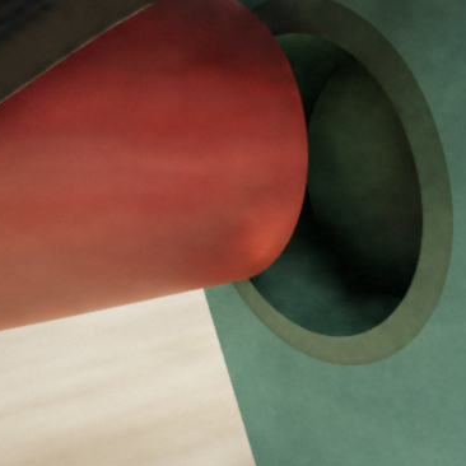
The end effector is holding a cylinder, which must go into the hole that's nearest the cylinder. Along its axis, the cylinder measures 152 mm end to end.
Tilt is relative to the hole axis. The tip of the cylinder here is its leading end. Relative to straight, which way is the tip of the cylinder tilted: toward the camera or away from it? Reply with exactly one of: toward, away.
away
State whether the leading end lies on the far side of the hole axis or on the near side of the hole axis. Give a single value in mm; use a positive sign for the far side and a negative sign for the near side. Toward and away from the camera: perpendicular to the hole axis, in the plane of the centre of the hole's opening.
7.8
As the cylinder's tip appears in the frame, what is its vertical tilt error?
Tip tilted down
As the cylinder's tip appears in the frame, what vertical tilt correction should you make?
Tip tilted up
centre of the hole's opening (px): [303, 195]
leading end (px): [213, 145]
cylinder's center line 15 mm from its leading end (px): [111, 140]
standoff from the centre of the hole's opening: 8.6 mm
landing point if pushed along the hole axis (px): [260, 142]
